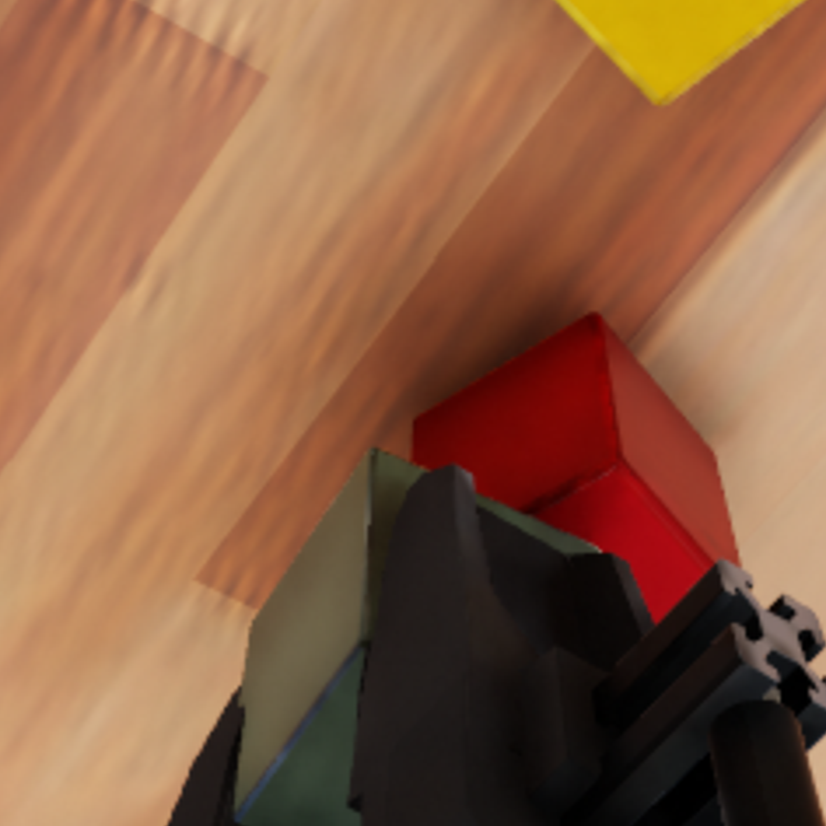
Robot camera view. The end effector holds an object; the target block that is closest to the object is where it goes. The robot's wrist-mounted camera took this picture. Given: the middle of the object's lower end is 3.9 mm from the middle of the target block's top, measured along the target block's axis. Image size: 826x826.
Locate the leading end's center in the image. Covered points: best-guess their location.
(423, 584)

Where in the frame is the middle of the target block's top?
(581, 601)

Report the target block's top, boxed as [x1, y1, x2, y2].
[401, 457, 758, 732]

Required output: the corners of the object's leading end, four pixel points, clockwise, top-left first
(372, 439), (602, 544), (470, 717), (248, 623)

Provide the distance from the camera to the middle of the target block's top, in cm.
19.7 cm

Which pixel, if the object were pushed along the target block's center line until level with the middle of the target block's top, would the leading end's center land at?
(424, 559)

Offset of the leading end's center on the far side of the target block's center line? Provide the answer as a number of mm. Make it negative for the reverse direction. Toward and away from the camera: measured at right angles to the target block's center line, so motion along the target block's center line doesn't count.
-7.2

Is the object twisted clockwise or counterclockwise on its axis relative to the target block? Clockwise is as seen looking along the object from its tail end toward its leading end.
Counterclockwise

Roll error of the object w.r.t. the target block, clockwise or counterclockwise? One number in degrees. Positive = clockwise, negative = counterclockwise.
-24

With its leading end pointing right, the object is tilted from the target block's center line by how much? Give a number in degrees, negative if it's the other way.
-1

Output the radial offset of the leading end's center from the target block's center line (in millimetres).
19.3
